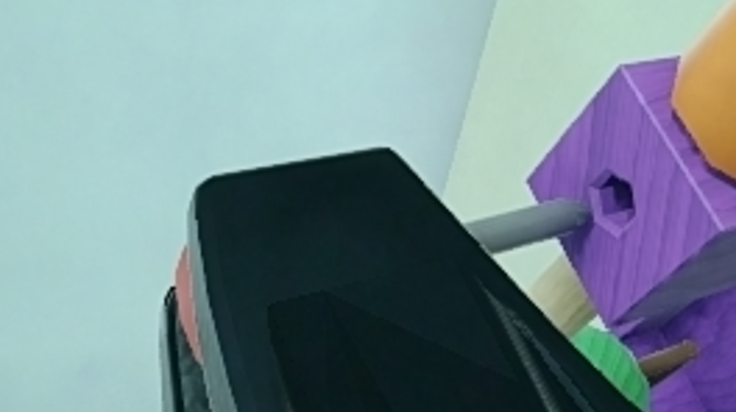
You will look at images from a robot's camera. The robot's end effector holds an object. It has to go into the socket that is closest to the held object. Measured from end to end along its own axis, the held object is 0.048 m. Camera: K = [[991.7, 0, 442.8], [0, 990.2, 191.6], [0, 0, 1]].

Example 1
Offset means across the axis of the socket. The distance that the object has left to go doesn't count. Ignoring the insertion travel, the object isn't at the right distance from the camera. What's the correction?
Bring it closer to the camera.
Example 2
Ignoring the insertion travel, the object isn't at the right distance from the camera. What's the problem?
It's too far from the camera.
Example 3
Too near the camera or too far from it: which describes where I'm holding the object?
Too far from it.
